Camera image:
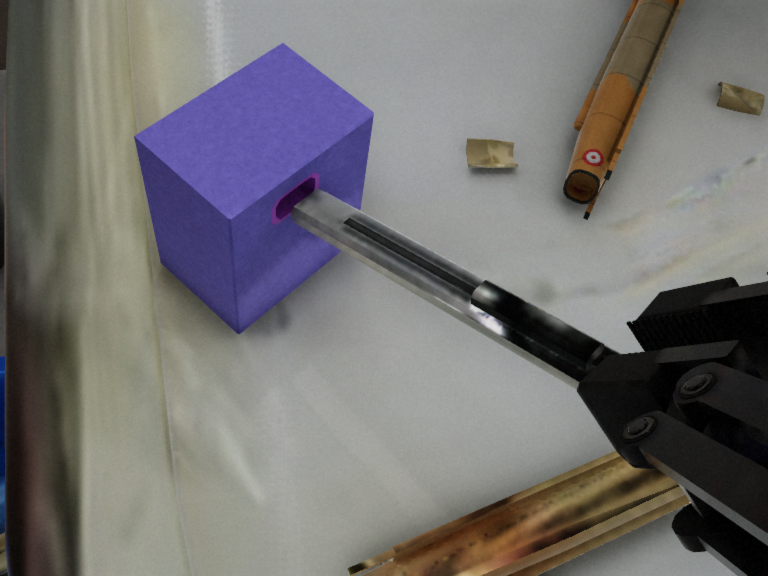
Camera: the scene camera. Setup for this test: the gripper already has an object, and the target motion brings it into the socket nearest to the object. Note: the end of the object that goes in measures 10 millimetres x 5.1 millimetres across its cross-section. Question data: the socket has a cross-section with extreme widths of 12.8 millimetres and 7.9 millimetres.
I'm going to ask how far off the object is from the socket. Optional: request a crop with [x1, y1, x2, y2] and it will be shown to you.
[220, 110, 420, 310]
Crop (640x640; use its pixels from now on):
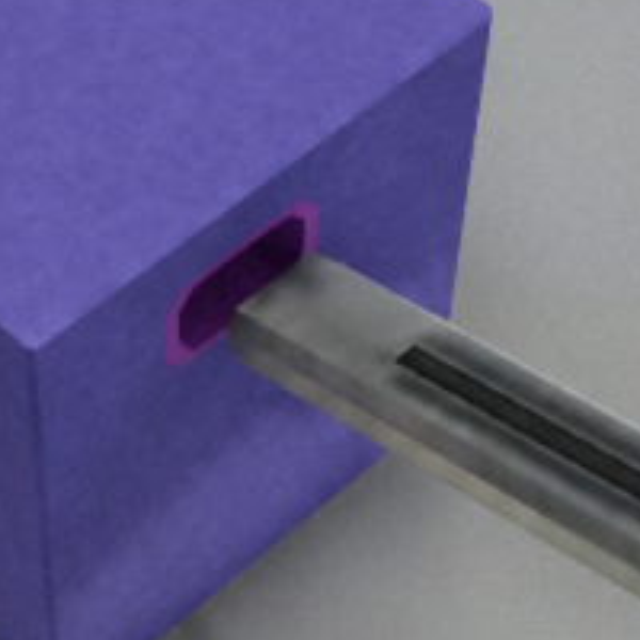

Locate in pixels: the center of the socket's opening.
(242,282)

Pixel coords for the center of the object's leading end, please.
(280,306)

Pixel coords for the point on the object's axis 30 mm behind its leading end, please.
(590,483)

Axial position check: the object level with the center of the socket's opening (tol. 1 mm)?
No

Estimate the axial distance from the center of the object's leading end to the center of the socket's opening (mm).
4.4 mm

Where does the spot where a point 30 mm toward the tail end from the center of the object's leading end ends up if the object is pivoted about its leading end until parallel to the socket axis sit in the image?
(587,563)

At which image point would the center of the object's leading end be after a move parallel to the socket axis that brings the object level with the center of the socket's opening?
(236,270)

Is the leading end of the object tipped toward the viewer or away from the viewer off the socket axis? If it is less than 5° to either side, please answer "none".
Away

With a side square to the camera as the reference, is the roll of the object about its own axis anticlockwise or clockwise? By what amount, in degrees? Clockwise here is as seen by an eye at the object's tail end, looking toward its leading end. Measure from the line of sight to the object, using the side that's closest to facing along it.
Clockwise, 35°

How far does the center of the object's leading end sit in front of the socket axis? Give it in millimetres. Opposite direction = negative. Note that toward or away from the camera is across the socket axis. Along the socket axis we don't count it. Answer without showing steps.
+2.0

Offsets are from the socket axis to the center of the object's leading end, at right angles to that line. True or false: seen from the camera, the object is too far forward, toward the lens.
True

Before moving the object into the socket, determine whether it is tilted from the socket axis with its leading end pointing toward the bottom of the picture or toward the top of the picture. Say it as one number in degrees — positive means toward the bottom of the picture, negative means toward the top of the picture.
+8

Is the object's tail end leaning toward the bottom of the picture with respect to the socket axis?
No

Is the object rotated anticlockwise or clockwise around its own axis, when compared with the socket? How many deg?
0°
